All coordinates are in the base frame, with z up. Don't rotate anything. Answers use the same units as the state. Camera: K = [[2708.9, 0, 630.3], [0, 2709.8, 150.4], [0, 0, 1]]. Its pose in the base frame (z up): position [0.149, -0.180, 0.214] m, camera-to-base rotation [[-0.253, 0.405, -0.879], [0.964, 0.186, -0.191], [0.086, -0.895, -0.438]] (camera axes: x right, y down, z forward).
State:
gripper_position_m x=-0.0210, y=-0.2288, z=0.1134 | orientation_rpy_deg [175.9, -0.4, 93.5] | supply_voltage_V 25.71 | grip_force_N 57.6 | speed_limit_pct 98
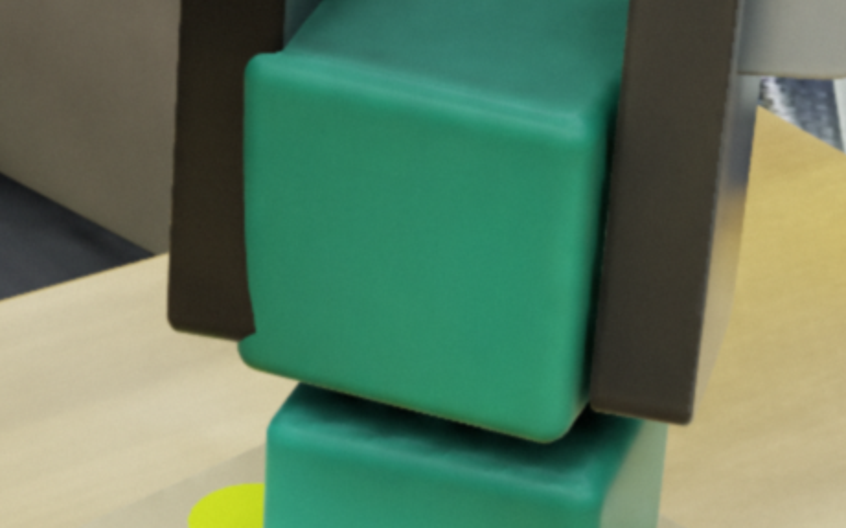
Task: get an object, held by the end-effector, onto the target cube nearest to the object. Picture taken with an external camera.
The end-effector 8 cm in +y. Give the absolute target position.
x=-0.0210, y=-0.1488, z=0.1134
